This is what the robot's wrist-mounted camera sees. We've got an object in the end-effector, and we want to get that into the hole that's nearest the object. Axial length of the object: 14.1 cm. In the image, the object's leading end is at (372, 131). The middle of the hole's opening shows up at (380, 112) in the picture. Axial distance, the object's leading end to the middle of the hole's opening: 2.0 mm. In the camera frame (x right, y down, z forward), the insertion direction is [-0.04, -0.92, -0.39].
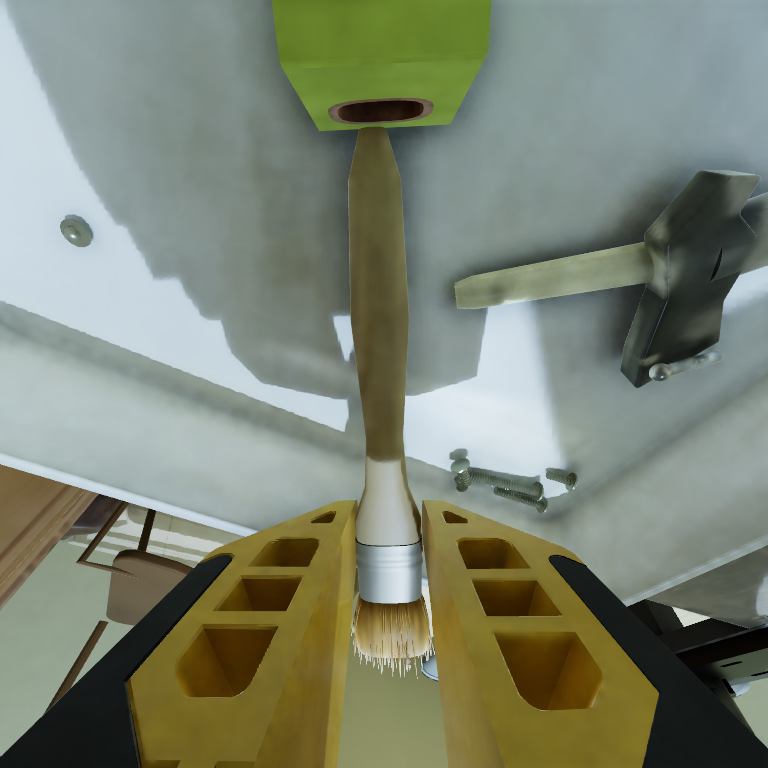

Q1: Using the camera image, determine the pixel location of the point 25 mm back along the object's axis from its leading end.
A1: (378, 275)

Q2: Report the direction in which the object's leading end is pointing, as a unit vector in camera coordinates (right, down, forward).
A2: [-0.04, -0.95, -0.32]

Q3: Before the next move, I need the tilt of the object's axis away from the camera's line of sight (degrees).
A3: 71

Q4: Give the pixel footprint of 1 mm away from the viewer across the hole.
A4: 2.1

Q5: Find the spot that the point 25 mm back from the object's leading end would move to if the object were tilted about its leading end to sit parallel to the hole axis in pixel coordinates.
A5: (379, 275)

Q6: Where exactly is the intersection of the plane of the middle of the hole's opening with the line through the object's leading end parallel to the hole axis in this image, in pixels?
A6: (372, 117)

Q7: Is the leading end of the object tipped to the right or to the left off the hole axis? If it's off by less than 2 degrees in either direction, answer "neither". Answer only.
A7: neither

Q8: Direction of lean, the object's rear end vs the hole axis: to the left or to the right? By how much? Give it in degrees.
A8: 0 degrees

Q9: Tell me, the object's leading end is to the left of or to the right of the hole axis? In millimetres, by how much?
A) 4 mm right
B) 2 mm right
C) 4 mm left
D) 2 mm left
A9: D

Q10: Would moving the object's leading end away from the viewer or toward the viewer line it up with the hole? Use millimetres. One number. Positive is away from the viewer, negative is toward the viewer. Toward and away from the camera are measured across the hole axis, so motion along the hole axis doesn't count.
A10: -3

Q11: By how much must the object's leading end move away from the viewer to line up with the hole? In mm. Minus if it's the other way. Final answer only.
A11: -3

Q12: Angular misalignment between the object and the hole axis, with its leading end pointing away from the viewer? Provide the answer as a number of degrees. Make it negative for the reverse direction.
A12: 4

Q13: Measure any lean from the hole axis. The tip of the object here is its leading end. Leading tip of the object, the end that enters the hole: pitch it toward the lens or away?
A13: Toward the lens
